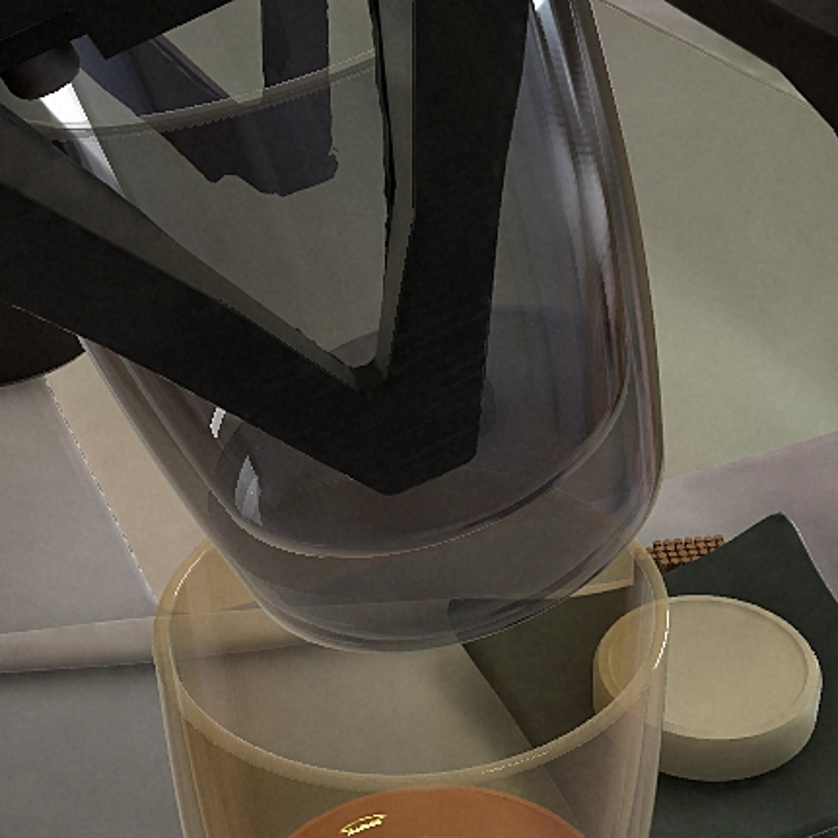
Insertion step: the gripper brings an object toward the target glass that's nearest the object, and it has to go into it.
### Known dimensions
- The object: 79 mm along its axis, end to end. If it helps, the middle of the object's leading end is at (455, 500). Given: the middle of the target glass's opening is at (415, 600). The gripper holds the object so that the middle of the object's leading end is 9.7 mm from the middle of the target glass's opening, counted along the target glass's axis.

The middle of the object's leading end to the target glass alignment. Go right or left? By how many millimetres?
left, 6.0 mm

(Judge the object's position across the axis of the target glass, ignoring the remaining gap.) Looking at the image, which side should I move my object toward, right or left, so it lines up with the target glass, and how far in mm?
Left, 6.0 mm

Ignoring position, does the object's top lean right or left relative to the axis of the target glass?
left

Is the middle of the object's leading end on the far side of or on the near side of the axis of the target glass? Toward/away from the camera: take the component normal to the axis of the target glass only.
far side

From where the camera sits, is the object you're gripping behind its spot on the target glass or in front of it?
Behind

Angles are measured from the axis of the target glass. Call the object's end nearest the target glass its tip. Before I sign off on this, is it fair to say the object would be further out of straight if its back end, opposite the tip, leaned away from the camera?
No

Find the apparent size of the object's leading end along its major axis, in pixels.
436 px

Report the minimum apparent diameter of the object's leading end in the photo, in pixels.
262 px

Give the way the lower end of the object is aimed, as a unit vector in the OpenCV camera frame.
[0.21, 0.78, 0.59]

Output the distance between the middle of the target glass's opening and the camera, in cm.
21.2 cm

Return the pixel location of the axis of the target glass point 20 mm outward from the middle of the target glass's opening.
(411, 481)

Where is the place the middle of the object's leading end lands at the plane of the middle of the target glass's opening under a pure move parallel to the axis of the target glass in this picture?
(456, 555)

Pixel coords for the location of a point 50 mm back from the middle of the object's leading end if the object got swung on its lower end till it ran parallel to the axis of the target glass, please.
(448, 172)
